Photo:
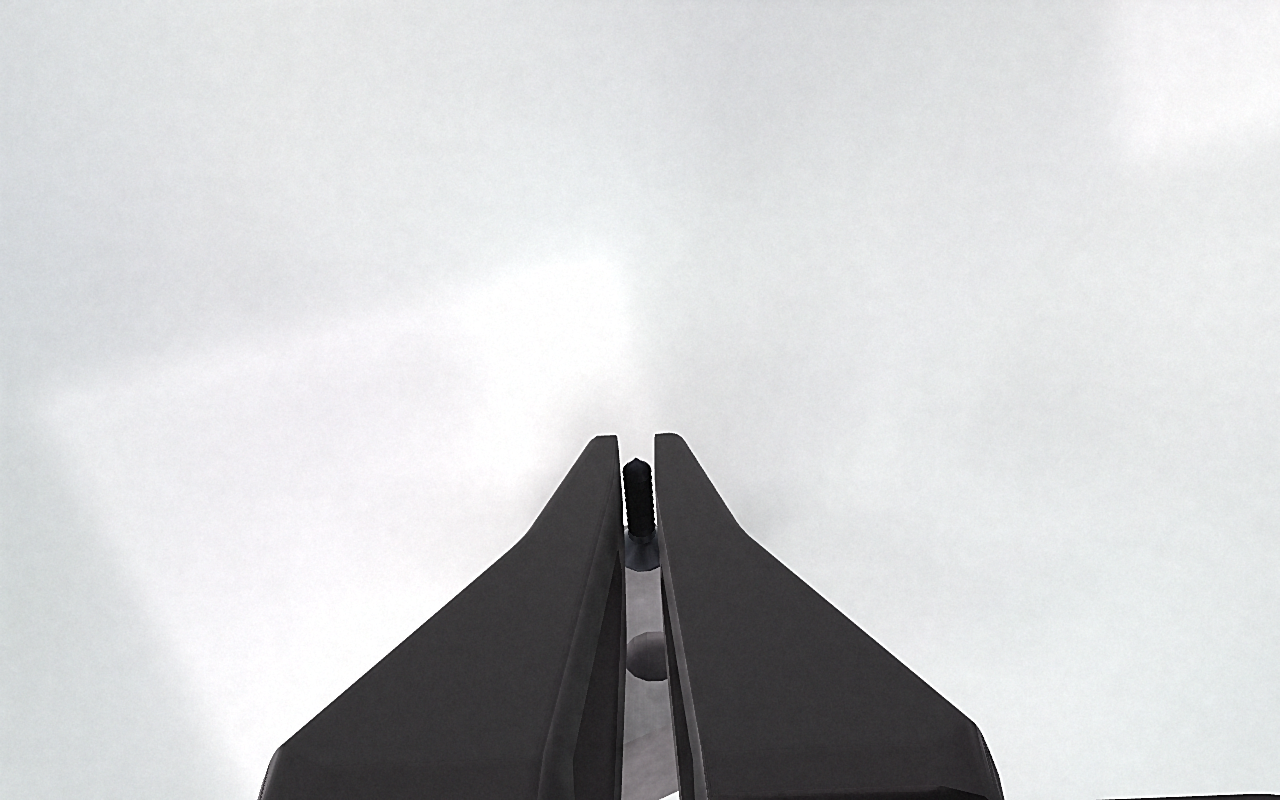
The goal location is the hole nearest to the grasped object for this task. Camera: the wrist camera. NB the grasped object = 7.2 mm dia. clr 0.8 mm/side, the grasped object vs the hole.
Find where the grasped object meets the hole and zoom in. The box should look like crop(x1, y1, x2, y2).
crop(480, 350, 860, 730)
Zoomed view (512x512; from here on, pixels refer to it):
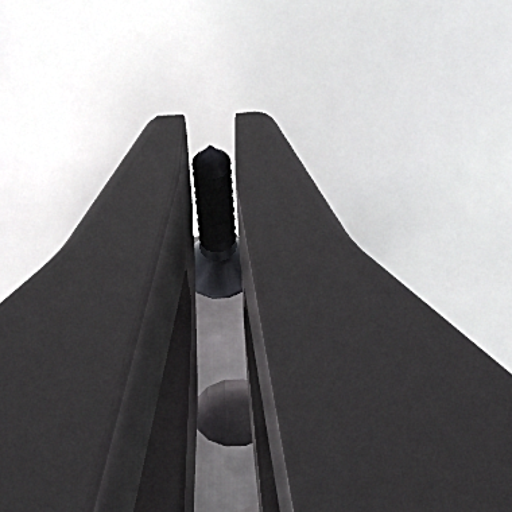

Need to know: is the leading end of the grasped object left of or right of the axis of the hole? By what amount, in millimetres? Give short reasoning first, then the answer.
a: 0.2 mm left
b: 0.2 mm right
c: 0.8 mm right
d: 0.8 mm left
Leading end at (220, 268), hole at (234, 412)
Gap along the axis ≈ 16.7 mm
Pushed straight in, it lands at (225, 380)
Its miss has a component of 8.0 px left
Scale that way ≈ 9.8 px/mm
Offset = 8.0 / 9.8 = 0.8 mm
Answer: d

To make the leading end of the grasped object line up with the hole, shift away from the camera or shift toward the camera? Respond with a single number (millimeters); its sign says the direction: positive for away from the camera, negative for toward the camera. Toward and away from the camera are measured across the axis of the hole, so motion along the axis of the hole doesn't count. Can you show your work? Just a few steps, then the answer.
Leading end at (220, 268), hole at (234, 412)
Gap along the axis ≈ 16.7 mm
Pushed straight in, it lands at (225, 380)
Its miss has a component of 32.0 px away from the camera
Scale that way ≈ 7.69 px/mm
Offset = 32.0 / 7.69 = 4.2 mm
Answer: -4.2

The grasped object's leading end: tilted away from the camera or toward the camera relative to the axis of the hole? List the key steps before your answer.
If it were straight, the grasped object would be seen about 44° from end-on
It's seen about 35° from end-on
Its back end leans 44 - 35 = 9° toward the camera, so its leading end points away from the camera
Answer: Away

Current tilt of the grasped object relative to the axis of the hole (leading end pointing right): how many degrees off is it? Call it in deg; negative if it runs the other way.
1
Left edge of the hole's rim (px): (191, 414)
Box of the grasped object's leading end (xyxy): [183, 238, 257, 298]
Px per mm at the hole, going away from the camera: 7.8
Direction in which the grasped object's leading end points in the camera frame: [0.05, 0.66, 0.75]
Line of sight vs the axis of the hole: 39 degrees
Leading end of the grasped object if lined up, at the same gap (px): (230, 299)
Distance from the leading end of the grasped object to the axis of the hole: 4.2 mm
